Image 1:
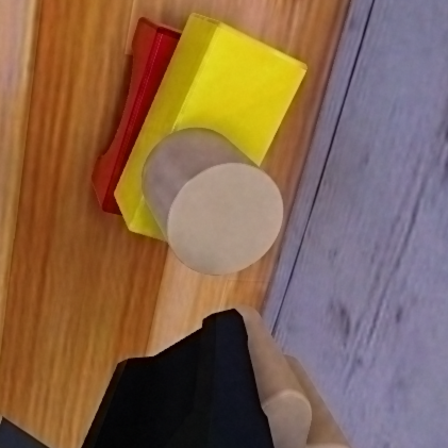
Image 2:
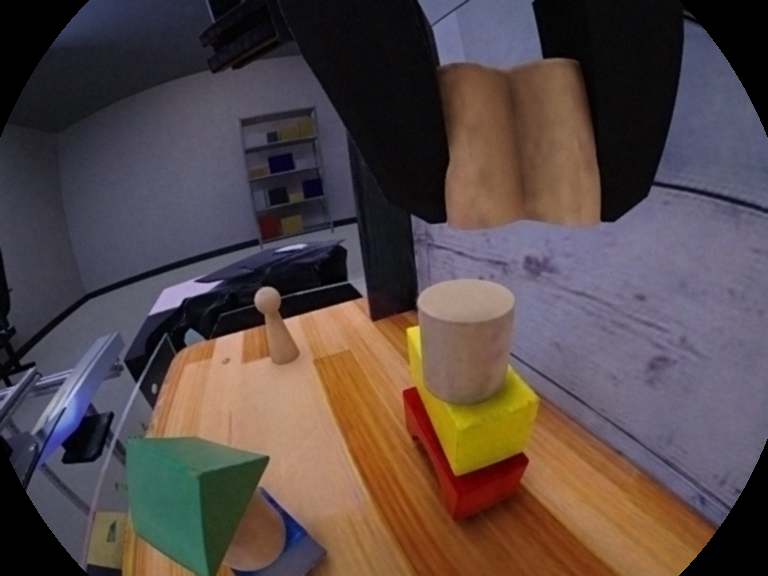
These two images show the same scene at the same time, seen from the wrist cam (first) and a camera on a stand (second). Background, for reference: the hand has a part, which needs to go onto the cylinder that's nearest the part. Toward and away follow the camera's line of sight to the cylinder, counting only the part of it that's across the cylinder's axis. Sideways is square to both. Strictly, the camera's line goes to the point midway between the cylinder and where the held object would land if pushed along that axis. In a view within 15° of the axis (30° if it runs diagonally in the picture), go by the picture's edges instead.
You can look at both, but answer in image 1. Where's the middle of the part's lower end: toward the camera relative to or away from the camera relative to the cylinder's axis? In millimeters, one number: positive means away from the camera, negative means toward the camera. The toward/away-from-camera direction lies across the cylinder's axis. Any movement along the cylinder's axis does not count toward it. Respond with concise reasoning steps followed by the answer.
Image 1: leading end at (227, 377), cylinder at (227, 221)
Image 2: leading end at (518, 211), cylinder at (466, 296)
Let g be the gap along the axis, d the offset away from image 1's camera, and s the offset to the right in image 1
s ≈ -17.5 mm
In image 1 it looks 24.1 mm out along the axis: 0.53 g + 0.84 d + 0.11 s = 24.1
In image 2 it looks 15.9 mm out along the axis: 0.91 g - 0.08 d + 0.42 s = 15.9
Solving: g = 26.8 mm, d = 14.1 mm
Answer: +14.1
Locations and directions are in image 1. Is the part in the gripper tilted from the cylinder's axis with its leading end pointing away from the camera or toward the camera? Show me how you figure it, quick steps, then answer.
If it were straight, the part would be seen about 44° from end-on
It's seen about 43° from end-on
Its rear end leans 44 - 43 = 1° toward the camera, so its leading end points away from the camera
Answer: away
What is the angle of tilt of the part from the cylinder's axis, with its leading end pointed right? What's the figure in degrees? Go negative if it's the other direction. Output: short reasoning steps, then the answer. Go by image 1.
Leading end at (227, 377)
10 mm back along its center line: (241, 412)
If it were straight, that would be at (244, 412)
The difference has a component of 2.8 px left
At about 5.5 px/mm, that's 2.8 / 5.5 = 0.5 mm
Its rear end leans asin(0.5 / 10) = 3° that way, so its leading end points right
Answer: +3
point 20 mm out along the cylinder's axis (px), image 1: (260, 263)
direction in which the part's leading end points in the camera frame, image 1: [-0.26, -0.39, 0.88]
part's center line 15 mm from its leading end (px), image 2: (510, 131)
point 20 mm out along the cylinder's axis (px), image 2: (464, 227)
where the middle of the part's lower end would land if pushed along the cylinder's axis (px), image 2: (512, 334)
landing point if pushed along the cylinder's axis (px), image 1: (190, 304)
